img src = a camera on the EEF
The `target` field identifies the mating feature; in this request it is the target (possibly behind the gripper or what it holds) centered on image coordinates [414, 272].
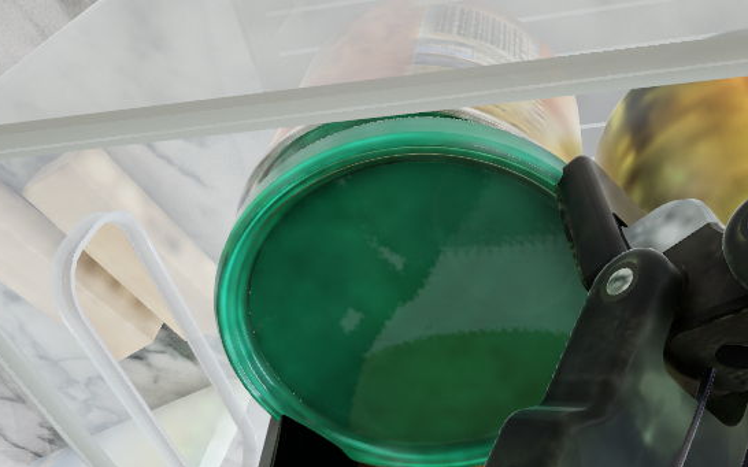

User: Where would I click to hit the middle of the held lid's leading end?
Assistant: (426, 313)
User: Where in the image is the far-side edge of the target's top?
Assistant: (397, 389)
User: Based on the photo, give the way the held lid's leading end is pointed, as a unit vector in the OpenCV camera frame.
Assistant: [-0.01, -0.62, 0.79]
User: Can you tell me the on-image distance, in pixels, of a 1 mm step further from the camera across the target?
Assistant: 3.2
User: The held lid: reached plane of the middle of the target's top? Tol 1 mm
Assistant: no
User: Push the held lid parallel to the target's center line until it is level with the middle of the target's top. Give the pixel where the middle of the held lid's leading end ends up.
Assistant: (434, 258)
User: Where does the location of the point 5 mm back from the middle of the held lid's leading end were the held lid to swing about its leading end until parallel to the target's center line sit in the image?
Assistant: (424, 329)
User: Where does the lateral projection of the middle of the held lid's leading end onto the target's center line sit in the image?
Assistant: (405, 327)
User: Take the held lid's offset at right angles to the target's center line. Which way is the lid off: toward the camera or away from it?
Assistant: Toward the camera, 5.1 mm.
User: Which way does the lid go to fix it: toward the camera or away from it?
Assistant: Away from the camera, 5.1 mm.
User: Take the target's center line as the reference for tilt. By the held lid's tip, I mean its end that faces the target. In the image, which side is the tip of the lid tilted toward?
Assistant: Left
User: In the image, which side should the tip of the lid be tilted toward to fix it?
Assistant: Right
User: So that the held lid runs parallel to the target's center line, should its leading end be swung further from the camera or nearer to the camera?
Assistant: nearer
